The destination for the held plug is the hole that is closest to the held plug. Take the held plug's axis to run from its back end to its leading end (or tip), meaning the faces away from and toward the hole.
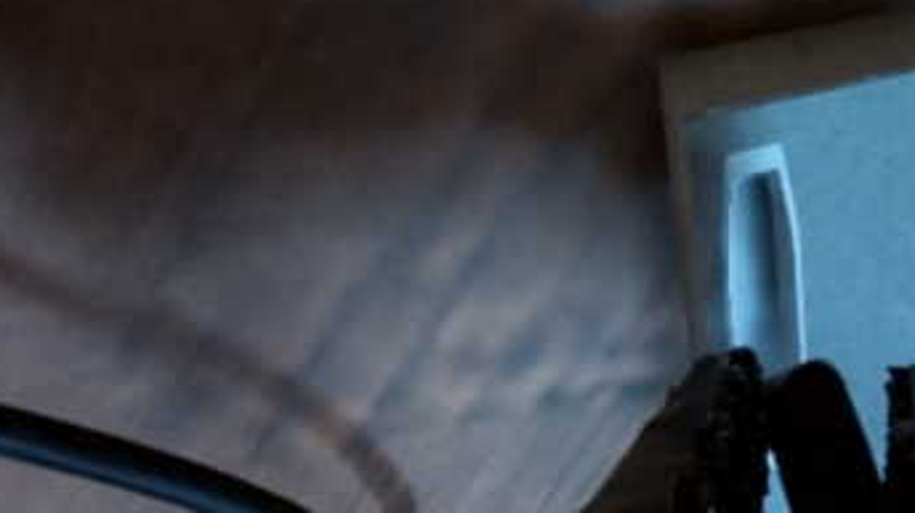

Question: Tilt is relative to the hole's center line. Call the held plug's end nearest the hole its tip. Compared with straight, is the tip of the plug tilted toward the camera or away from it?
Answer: The tip is tilted 22° toward the camera.
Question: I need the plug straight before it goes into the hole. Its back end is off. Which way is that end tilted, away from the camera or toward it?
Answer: Away from the camera.
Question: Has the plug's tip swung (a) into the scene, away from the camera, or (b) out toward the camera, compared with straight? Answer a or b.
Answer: b
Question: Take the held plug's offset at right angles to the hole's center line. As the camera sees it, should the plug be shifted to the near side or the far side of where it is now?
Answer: the far side
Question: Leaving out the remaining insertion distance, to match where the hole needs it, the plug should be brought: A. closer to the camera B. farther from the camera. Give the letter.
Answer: B
